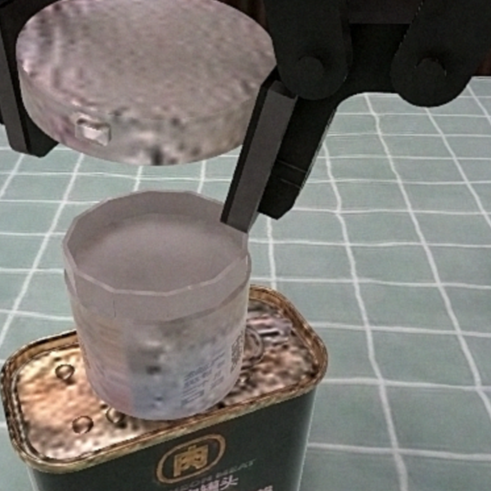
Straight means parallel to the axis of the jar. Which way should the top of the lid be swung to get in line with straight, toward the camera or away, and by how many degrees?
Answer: Away from the camera, 10°
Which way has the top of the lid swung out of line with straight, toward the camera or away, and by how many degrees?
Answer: Toward the camera, 10°
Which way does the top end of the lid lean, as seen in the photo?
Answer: Right
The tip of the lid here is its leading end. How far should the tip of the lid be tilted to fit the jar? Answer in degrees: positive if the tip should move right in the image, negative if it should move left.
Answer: +4°
